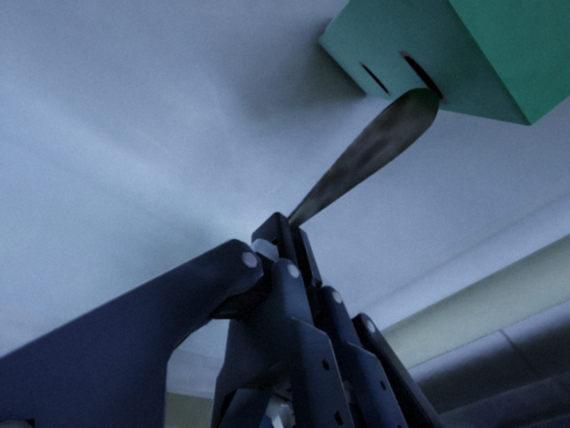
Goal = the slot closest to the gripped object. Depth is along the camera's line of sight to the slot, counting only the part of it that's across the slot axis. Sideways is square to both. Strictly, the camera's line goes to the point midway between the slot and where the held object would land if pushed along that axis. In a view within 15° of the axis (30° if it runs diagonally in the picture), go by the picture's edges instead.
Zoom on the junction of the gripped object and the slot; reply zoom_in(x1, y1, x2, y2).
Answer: zoom_in(290, 20, 510, 240)
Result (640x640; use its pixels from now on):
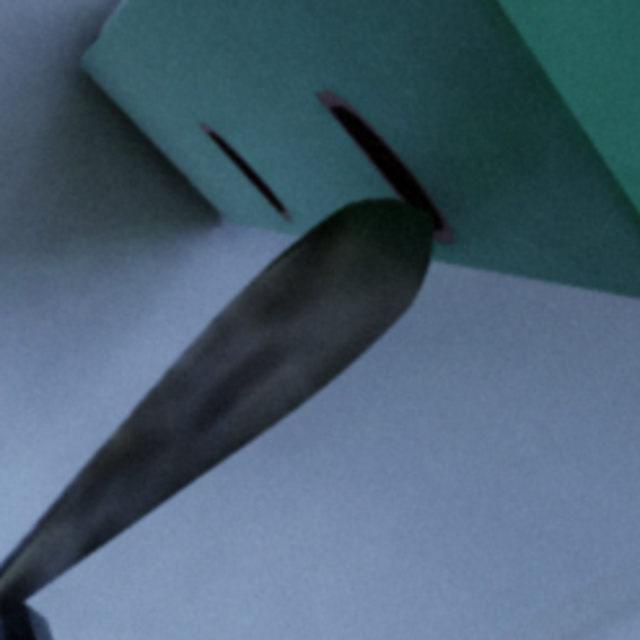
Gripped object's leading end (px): [427, 216]
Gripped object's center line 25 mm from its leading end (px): [278, 346]
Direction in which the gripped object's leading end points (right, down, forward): [0.71, -0.64, -0.30]
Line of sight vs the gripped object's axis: 67°
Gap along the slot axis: 2.1 mm
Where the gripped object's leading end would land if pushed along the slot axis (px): [440, 203]
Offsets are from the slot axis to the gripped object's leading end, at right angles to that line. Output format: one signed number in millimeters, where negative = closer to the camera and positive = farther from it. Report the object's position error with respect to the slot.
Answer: -2.2
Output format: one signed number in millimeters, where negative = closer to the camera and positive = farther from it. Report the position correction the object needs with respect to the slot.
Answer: 2.2
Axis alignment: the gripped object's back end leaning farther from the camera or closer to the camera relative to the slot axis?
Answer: Closer
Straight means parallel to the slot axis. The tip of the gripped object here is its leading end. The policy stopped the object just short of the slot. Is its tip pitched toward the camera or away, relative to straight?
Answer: Its tip is pitched away from the camera.
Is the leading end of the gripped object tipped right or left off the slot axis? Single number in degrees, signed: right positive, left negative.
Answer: 5
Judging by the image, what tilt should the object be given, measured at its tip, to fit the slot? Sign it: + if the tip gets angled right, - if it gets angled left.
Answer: -5°
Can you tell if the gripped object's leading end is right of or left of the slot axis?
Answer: Right
